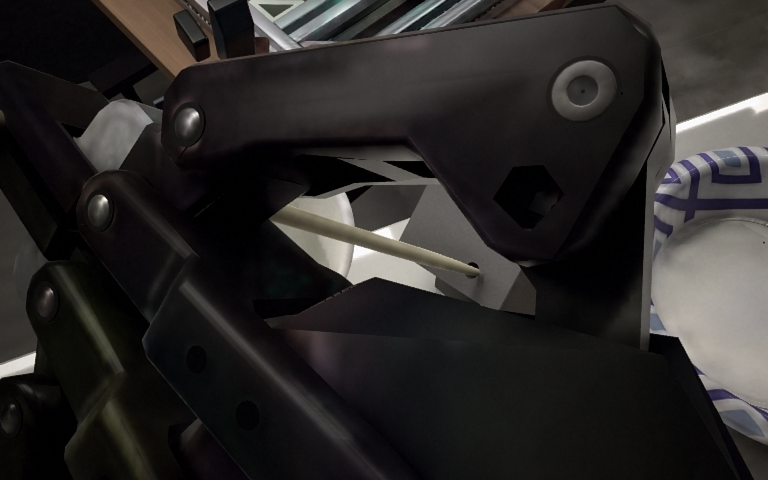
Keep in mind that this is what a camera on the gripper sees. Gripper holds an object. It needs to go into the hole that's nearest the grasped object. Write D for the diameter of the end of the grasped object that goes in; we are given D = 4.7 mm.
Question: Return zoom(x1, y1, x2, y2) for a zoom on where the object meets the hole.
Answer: zoom(430, 240, 530, 340)
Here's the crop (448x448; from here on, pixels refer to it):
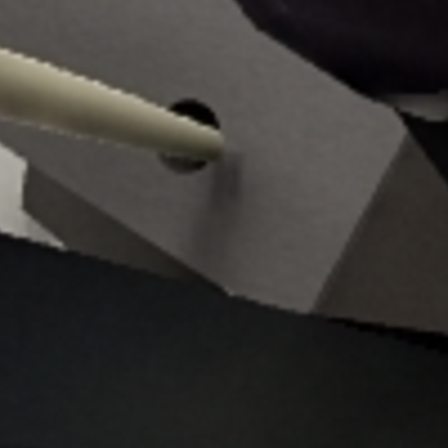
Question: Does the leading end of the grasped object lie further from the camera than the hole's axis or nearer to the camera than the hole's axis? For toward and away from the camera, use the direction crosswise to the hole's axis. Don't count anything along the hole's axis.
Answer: nearer
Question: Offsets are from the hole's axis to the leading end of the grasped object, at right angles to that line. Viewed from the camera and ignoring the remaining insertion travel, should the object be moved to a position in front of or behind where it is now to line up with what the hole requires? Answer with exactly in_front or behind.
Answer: behind
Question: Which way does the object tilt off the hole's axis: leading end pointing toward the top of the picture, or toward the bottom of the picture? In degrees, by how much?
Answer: 0°
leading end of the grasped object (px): (212,146)
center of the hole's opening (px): (186,136)
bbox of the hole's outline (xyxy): [153, 99, 219, 174]
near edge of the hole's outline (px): (218,146)
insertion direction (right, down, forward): [0.60, 0.18, 0.78]
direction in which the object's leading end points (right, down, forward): [0.60, 0.19, 0.78]
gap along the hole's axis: 2.1 mm
